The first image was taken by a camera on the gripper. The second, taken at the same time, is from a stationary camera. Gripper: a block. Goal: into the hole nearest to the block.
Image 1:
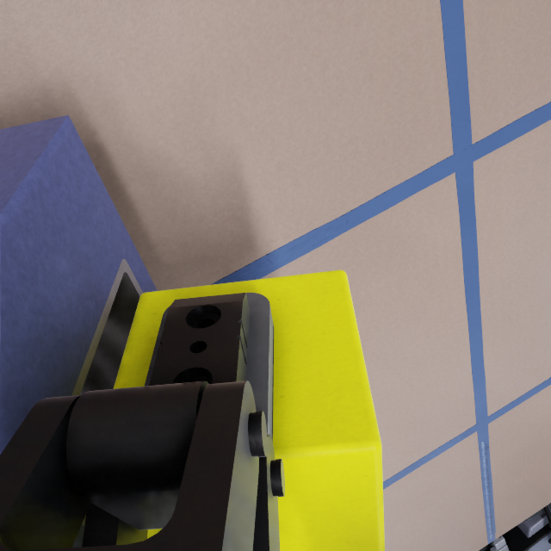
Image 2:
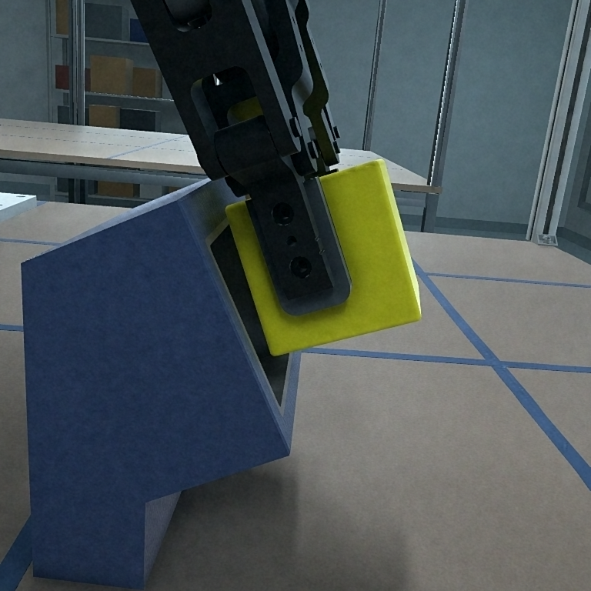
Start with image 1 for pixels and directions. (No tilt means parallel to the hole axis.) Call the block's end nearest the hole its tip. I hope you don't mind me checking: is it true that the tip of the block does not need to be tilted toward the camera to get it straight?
Yes
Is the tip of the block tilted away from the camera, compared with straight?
No
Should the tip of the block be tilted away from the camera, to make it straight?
Yes
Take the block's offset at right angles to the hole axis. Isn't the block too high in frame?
No
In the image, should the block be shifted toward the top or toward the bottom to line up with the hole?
Toward the top
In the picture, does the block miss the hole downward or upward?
It misses downward in the picture.
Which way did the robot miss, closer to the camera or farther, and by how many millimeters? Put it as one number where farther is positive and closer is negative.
-10 mm
